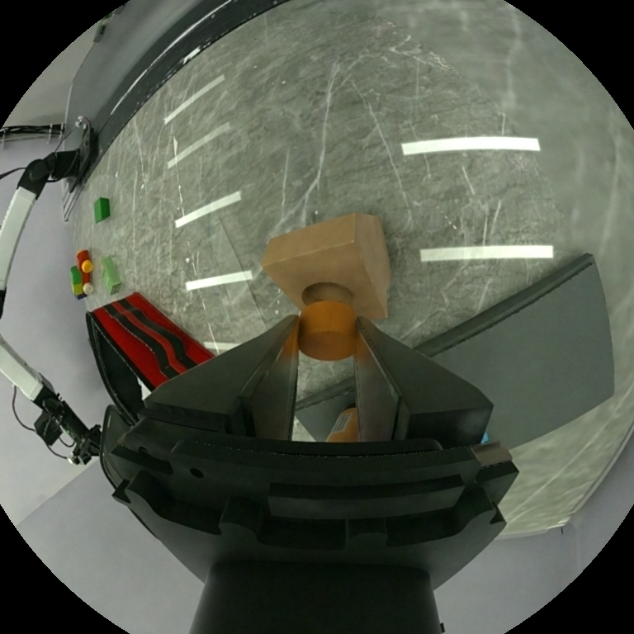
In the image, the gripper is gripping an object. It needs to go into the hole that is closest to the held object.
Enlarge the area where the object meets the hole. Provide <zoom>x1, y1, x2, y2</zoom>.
<zoom>270, 230, 420, 380</zoom>
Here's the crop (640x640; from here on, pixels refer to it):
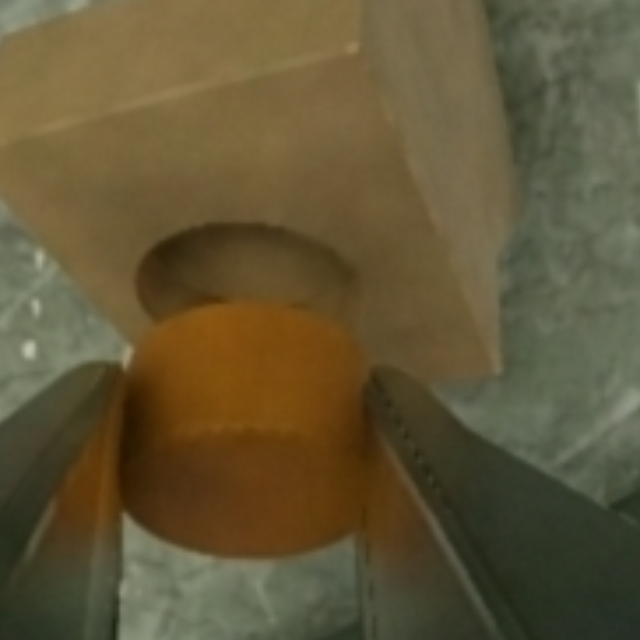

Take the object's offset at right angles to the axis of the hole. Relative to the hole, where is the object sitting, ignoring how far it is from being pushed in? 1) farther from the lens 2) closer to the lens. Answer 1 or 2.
2

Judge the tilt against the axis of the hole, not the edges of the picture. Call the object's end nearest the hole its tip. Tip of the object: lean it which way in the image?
Right

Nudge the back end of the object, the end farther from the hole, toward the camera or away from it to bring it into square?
Away from it

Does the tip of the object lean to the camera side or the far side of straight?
It leans to the far side, by 6°.

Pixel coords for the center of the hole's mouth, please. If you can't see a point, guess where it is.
[250, 297]

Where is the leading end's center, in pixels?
[250, 384]

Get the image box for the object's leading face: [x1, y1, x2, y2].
[125, 302, 375, 453]

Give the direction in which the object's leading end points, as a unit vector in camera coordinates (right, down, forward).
[0.05, -0.80, 0.60]

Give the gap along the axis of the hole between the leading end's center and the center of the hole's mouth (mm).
16 mm

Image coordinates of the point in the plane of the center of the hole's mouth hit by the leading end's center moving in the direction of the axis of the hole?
[263, 269]
